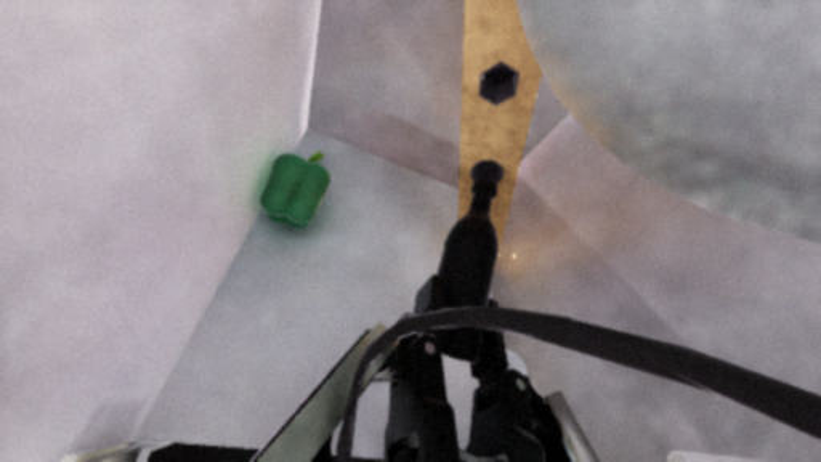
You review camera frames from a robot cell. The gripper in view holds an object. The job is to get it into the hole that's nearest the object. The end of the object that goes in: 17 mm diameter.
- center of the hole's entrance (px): [486, 173]
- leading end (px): [485, 185]
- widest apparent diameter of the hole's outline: 30 px
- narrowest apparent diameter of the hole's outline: 23 px
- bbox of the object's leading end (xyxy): [472, 177, 498, 192]
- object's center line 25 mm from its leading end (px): [477, 217]
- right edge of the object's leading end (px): [498, 186]
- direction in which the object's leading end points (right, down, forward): [0.29, -0.88, 0.38]
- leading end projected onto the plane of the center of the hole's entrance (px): [486, 173]

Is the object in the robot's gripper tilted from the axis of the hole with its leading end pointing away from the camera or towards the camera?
towards

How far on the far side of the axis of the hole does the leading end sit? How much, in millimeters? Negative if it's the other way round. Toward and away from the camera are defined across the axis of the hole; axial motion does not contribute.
-0.5

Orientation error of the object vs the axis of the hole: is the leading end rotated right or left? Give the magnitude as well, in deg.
right, 6°

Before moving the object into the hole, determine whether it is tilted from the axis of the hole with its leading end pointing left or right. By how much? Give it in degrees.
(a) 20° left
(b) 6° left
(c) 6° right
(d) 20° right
c
